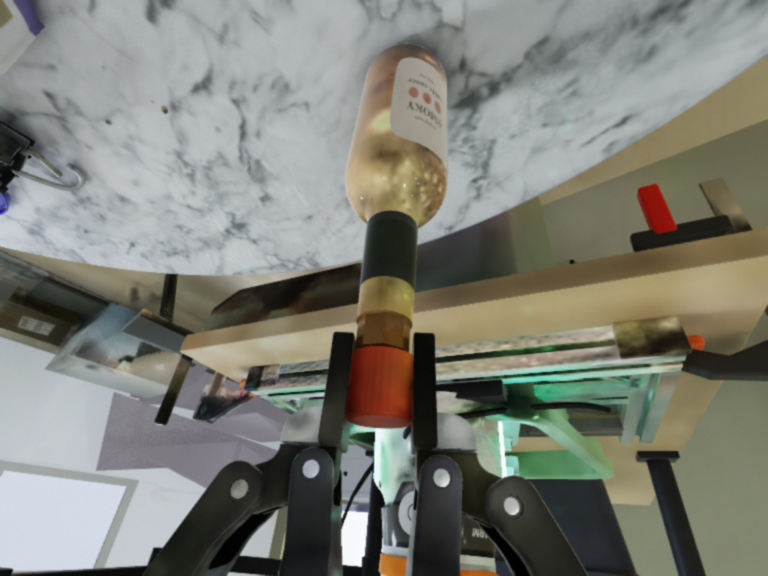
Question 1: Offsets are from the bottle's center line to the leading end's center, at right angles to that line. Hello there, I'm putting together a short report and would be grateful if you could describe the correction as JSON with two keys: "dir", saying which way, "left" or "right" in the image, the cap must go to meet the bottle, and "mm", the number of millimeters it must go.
{"dir": "left", "mm": 0.8}

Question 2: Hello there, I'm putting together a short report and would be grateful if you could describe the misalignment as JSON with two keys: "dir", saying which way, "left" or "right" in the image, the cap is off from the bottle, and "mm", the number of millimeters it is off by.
{"dir": "right", "mm": 0.8}

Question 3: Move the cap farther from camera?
No

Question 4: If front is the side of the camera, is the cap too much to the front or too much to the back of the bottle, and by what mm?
Too much to the back, 2.1 mm.
